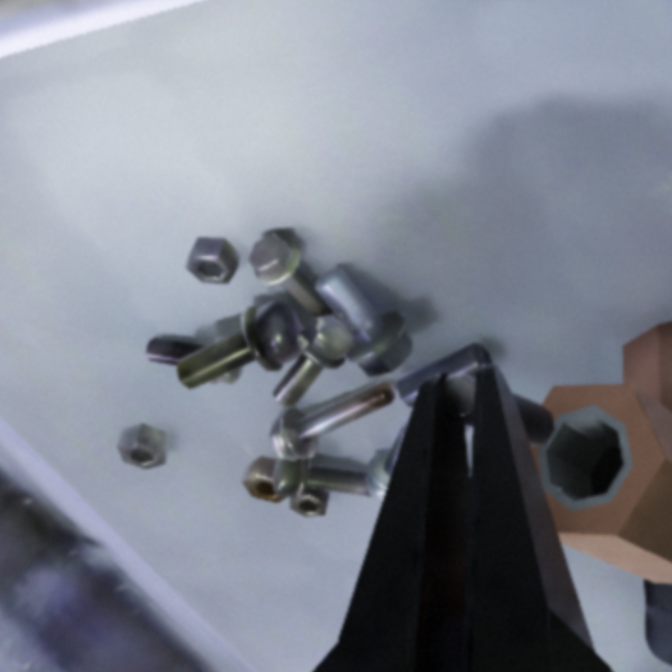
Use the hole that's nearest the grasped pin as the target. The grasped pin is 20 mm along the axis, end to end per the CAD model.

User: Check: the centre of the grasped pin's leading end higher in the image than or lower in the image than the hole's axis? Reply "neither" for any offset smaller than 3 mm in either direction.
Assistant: neither
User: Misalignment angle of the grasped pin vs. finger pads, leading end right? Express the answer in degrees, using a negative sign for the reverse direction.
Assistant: 8
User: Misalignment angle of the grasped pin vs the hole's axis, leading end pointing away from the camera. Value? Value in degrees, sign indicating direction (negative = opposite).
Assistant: 7
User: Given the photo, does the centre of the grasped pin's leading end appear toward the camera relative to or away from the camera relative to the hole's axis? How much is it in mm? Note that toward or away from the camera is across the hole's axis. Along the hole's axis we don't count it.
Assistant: away, 4.5 mm
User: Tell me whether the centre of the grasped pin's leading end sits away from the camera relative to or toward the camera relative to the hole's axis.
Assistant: away
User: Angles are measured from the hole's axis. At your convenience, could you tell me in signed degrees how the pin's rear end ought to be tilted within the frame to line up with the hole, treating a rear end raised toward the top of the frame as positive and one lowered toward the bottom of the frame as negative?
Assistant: +4°
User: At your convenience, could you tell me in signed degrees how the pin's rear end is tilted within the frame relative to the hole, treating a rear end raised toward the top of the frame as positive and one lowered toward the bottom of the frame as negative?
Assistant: -4°
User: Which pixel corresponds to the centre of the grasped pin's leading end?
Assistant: (535, 425)
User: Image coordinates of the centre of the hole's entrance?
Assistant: (584, 457)
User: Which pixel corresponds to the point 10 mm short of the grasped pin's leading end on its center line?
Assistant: (498, 411)
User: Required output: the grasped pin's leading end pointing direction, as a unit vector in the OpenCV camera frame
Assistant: [0.43, 0.31, 0.85]
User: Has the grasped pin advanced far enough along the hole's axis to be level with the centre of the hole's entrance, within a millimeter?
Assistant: no
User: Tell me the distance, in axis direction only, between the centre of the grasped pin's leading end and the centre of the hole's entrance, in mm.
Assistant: 4.9 mm
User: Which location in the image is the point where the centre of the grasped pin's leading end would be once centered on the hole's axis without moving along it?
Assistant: (564, 446)
